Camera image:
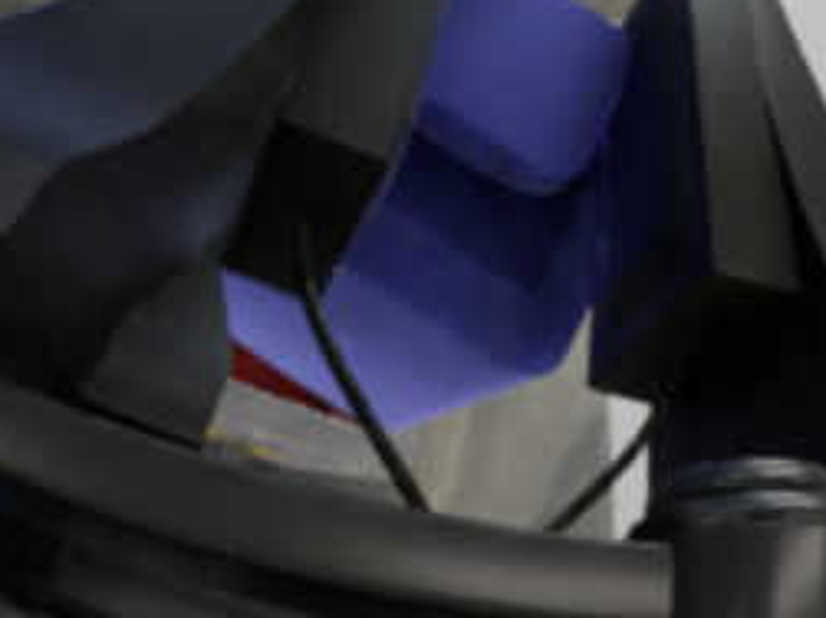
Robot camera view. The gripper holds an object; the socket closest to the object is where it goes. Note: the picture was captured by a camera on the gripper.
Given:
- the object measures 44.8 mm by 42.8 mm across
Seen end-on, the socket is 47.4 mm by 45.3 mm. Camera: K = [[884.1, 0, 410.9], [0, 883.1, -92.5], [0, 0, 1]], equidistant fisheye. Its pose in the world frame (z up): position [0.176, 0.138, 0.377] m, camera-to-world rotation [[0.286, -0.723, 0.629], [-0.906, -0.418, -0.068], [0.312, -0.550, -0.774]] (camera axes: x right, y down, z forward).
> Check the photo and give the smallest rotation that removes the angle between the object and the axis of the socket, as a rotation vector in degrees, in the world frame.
[4, -3, 0]

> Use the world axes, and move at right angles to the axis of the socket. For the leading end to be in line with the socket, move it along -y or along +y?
-y

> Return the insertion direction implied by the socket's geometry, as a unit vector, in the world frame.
[0.00, 0.00, -1.00]

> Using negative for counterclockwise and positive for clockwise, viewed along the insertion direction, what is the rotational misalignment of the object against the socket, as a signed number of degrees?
+14°

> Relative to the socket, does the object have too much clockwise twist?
Yes.

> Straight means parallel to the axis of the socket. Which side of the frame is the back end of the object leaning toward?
Left

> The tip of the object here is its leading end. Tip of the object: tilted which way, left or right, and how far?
3° to the right

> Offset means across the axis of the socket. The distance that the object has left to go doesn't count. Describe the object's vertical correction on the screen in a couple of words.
Move it up

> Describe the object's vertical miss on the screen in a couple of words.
Too far down

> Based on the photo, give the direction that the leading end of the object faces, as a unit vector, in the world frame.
[-0.05, -0.07, -1.00]

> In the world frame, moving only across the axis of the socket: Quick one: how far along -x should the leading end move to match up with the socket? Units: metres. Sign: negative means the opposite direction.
-0.0046

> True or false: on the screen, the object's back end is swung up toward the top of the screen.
True

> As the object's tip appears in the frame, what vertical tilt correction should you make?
Tip tilted up
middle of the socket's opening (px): [326, 322]
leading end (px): [347, 280]
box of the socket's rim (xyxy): [205, 208, 437, 435]
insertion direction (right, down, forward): [-0.31, 0.55, 0.77]
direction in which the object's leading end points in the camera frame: [-0.26, 0.61, 0.75]

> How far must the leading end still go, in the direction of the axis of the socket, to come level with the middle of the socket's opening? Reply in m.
Can't tell exactly at this size: about 0.0460 to 0.0690 m. A closer look would settle it.
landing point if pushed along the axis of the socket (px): [283, 324]
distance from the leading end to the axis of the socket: 0.0109 m
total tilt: 5 degrees
